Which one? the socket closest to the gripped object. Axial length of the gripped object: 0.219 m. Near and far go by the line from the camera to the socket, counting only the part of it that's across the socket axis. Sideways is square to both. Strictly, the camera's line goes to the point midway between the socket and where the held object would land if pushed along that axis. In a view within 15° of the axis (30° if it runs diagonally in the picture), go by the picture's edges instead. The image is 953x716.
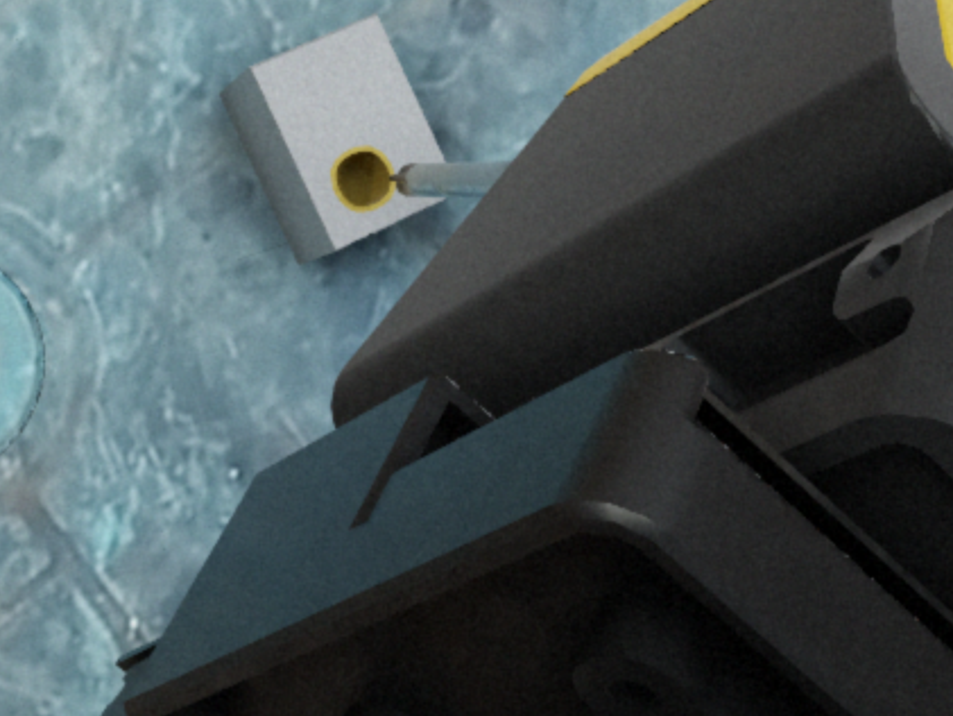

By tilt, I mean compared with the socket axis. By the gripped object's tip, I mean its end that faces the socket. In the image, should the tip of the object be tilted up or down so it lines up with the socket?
down
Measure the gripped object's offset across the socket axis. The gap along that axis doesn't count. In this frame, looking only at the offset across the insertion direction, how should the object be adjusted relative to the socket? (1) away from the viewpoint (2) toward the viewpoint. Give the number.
2
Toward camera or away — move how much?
1 mm toward the camera.
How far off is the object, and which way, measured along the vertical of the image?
3 mm toward the bottom
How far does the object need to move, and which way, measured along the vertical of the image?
3 mm toward the top
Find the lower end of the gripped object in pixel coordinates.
[397, 179]
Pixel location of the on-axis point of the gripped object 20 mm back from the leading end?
[434, 180]
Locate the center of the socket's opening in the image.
[363, 179]
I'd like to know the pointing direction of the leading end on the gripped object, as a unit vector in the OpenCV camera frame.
[-0.40, 0.03, 0.92]
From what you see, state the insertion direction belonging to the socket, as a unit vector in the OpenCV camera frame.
[-0.36, 0.16, 0.92]
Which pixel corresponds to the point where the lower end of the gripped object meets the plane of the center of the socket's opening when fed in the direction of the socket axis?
[375, 190]
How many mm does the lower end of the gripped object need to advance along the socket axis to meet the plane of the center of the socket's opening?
15 mm
